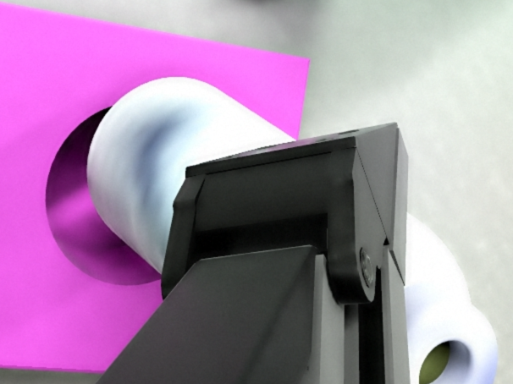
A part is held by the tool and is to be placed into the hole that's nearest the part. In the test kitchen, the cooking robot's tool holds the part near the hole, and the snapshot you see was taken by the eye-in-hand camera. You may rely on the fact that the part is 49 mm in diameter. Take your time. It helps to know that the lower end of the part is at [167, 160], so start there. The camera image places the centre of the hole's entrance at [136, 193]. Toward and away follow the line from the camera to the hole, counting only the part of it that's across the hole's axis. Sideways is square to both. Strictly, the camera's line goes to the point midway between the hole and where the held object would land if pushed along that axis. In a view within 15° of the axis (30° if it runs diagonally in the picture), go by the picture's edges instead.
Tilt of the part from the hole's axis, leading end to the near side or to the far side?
near side
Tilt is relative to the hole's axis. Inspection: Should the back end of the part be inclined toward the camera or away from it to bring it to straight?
The back end should be inclined 7° toward the camera.
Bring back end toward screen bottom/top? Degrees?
Toward screen top, 4°
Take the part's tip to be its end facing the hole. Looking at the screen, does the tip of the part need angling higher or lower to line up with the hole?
Lower
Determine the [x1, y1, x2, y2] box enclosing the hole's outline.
[45, 102, 220, 285]
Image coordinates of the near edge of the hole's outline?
[59, 147]
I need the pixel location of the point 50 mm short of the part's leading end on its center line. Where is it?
[248, 221]
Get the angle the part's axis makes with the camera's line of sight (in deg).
27 degrees
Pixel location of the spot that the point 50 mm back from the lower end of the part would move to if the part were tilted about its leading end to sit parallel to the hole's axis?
[236, 195]
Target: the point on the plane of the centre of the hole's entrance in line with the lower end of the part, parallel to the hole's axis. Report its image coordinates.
[157, 155]
